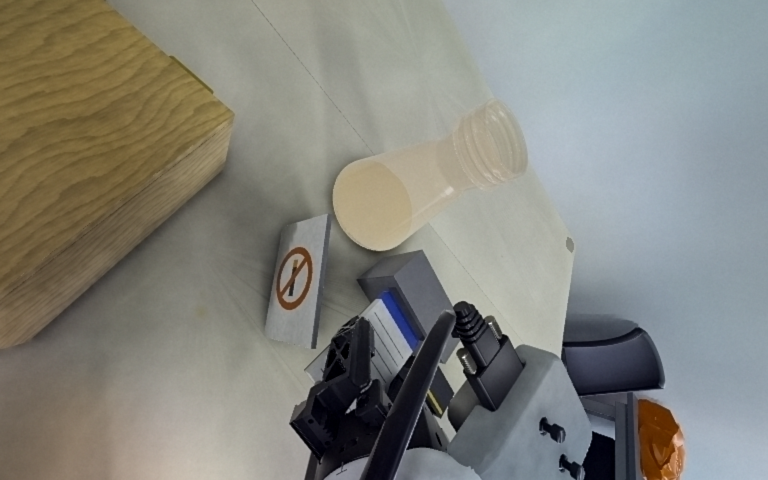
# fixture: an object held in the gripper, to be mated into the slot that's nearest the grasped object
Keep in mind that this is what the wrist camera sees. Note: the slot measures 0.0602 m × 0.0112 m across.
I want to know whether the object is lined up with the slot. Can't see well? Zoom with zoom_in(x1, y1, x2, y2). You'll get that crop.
zoom_in(330, 240, 450, 360)
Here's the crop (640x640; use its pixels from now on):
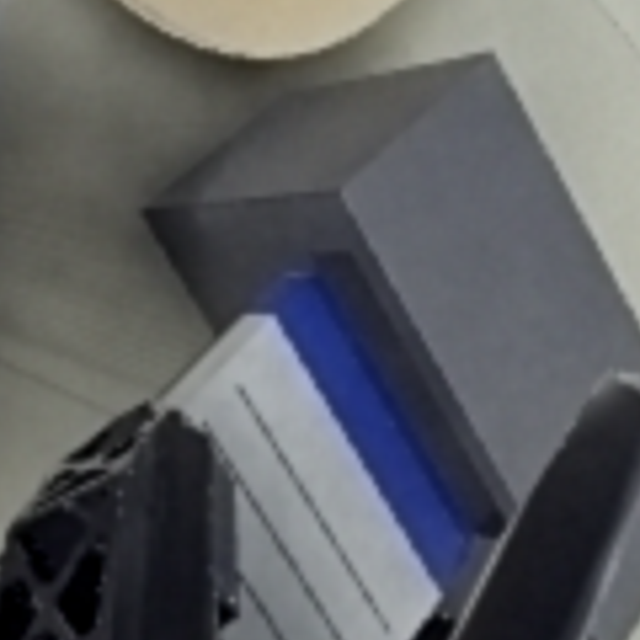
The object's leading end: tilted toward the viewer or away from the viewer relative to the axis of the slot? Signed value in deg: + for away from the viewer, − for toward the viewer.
1
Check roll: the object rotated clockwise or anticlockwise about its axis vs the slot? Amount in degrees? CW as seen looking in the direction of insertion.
Clockwise, 1°
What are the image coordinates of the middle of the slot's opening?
[414, 399]
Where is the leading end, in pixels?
[386, 403]
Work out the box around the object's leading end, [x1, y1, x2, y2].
[293, 267, 477, 534]
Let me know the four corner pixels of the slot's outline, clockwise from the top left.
[309, 253], [351, 251], [519, 544], [473, 534]
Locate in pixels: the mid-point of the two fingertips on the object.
[247, 574]
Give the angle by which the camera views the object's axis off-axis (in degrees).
61°
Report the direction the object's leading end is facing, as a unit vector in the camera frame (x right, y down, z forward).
[0.62, -0.49, 0.61]
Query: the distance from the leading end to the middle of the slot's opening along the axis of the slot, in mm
2.9 mm
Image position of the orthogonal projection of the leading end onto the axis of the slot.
[404, 410]
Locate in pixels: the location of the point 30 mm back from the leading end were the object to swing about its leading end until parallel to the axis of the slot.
[271, 530]
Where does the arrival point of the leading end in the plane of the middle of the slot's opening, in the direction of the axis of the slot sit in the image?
[396, 391]
